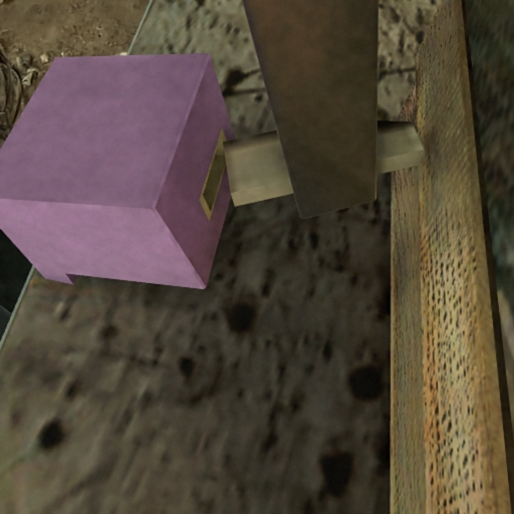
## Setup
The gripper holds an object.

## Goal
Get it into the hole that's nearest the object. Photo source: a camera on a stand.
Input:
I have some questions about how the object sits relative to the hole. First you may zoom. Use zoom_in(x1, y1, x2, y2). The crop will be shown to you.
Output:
zoom_in(160, 0, 470, 310)
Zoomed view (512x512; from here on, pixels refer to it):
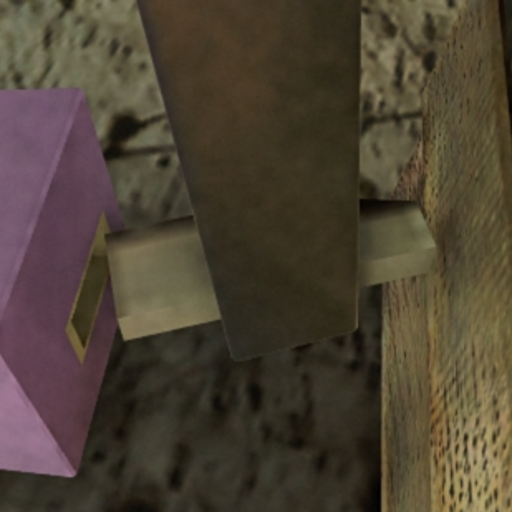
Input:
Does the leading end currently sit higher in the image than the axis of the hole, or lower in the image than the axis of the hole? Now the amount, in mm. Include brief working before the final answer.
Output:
Leading end at (113, 286), hole at (92, 286)
Gap along the axis ≈ 3.5 mm
Pushed straight in, it lands at (93, 285)
Its miss has a component of 1.1 px toward the top of the picture
Scale that way ≈ 6.22 px/mm
Offset = 1.1 / 6.22 = 0.2 mm
Answer: Higher, 0.2 mm
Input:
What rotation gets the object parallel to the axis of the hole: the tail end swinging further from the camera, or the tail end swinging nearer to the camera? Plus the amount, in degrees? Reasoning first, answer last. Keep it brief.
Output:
If it were straight, the object would be seen about 71° from end-on
It's seen about 86° from end-on
Its tail end leans 86 - 71 = 15° further from the camera, so its leading end points nearer to the camera
Answer: Nearer, 15°
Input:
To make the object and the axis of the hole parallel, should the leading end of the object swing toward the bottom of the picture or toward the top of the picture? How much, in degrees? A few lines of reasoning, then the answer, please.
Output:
Leading end at (113, 286)
30 mm back along its center line: (295, 246)
If it were straight, that would be at (300, 294)
The difference has a component of 49.5 px toward the top of the picture
At about 6.54 px/mm, that's 49.5 / 6.54 = 7.6 mm
Its tail end leans asin(7.6 / 30) = 15° that way, so its leading end points toward the bottom of the picture
Answer: Up, 15°
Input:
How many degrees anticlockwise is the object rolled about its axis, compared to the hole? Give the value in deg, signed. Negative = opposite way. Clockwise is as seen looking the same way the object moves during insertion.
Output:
0
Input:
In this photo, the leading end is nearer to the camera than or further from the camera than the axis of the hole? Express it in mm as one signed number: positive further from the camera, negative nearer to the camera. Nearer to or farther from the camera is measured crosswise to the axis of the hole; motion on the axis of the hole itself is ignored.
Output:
0.2
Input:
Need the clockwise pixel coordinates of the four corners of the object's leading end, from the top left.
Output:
(103, 234), (110, 258), (124, 340), (116, 318)
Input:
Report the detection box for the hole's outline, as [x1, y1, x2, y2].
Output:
[71, 225, 111, 349]
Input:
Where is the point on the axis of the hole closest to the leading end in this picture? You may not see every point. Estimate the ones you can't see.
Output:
(113, 287)
